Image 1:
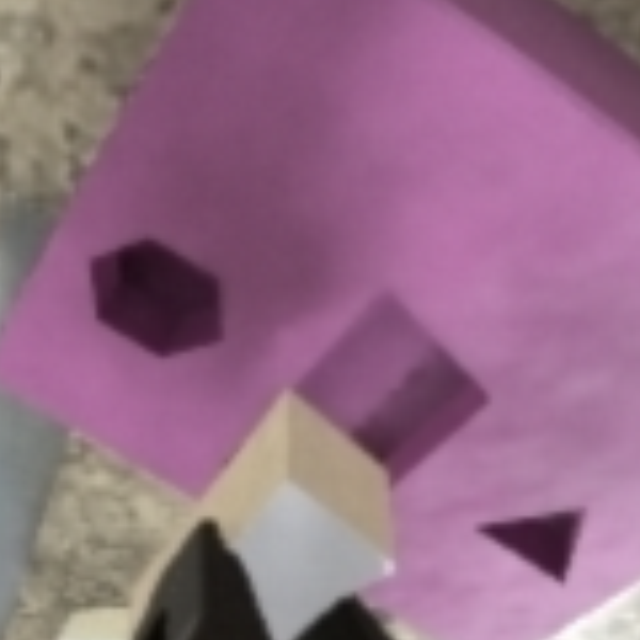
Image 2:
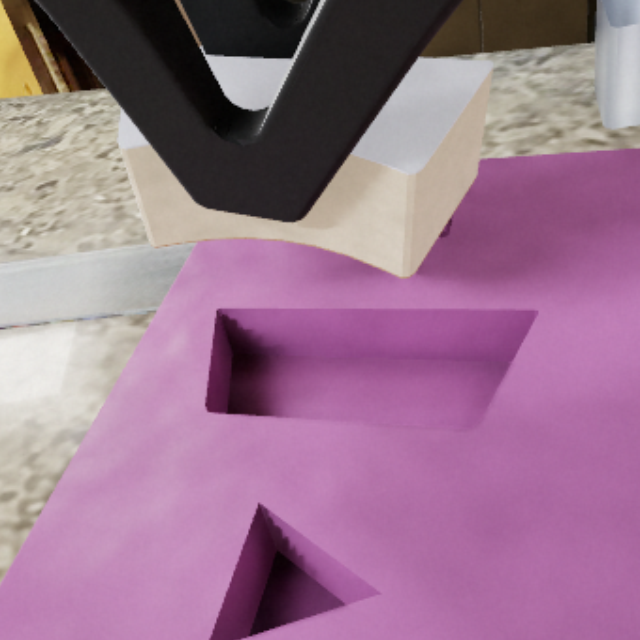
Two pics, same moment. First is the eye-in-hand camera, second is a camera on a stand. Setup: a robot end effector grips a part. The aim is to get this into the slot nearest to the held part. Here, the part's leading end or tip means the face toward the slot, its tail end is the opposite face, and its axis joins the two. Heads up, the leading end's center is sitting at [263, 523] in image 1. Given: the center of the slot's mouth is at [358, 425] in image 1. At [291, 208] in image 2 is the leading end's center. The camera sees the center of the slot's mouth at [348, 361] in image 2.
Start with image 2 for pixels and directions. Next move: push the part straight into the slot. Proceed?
Not yet. Swing the part's tail end 5.9° left and 13.9° away from the camera, pivoting on its leading end. Shift the part 2.9 mm right and 9.2 mm towards the camera. Then slide it straight in.
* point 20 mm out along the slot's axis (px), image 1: [329, 517]
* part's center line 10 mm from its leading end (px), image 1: [262, 573]
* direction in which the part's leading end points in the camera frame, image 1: [0.02, -0.71, 0.70]
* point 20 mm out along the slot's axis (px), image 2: [324, 252]
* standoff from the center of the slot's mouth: 22.3 mm
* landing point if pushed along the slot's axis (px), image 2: [321, 327]
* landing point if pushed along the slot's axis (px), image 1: [300, 421]
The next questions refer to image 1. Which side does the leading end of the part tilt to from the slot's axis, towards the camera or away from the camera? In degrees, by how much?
6.8° away
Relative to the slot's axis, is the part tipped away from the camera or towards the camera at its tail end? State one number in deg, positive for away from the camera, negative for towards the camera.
-6.8
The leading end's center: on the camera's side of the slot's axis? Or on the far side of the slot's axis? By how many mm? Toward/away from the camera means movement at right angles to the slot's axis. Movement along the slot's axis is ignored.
3.4 mm to the far side
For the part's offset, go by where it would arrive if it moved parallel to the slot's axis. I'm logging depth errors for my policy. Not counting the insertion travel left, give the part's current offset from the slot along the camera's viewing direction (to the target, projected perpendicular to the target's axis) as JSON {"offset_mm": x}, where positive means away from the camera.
{"offset_mm": 3.4}
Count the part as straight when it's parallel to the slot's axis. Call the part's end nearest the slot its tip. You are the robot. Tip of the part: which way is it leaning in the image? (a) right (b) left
b
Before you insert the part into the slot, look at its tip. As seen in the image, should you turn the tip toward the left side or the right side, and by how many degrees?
The right side, 13.5 degrees
